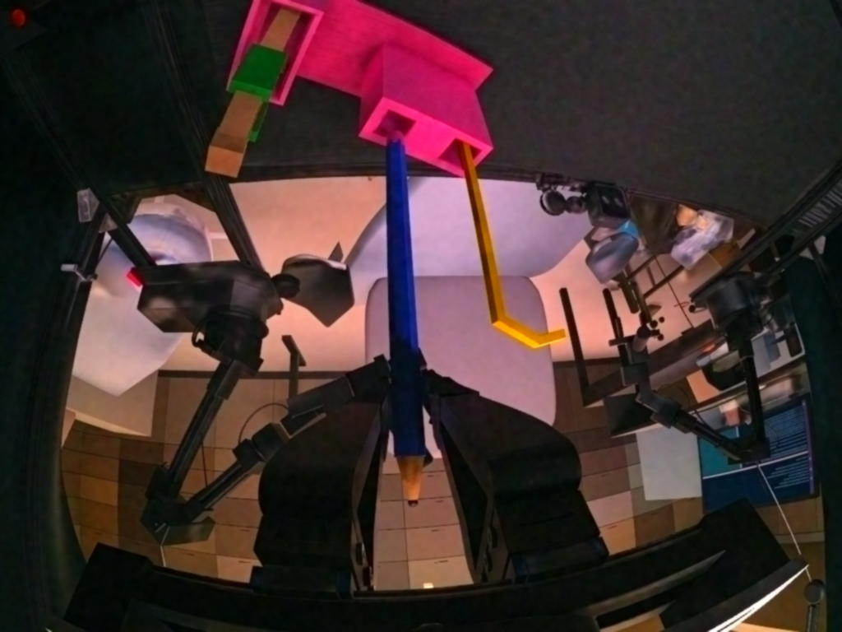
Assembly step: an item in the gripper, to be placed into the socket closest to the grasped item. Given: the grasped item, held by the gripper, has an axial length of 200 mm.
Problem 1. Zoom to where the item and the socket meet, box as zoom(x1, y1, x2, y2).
zoom(350, 90, 450, 190)
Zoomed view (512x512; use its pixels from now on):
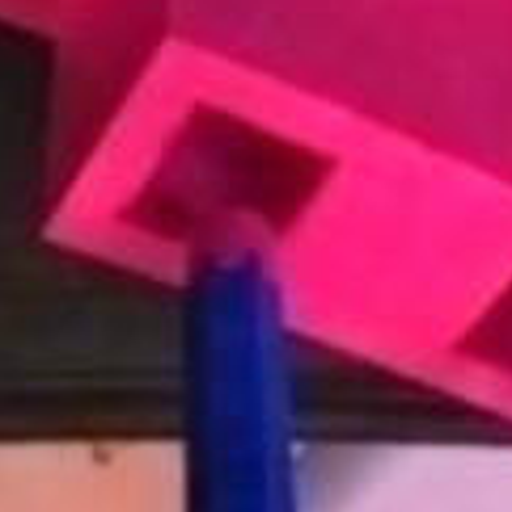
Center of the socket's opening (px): (226,188)
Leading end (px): (230,238)
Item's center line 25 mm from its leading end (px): (234,360)
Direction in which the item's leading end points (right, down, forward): [-0.07, -0.88, 0.48]
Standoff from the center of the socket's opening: 8 mm
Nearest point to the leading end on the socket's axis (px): (227,226)
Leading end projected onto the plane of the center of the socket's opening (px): (228,200)
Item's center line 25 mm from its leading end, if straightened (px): (236,371)
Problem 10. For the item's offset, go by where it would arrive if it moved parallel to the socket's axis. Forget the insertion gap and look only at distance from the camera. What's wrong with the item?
Too far from the camera.
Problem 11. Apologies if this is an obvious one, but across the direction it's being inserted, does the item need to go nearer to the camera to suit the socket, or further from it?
nearer
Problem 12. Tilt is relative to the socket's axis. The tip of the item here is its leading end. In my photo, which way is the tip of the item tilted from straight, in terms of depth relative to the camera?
Away from the camera
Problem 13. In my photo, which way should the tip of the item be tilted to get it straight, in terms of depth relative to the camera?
Toward the camera
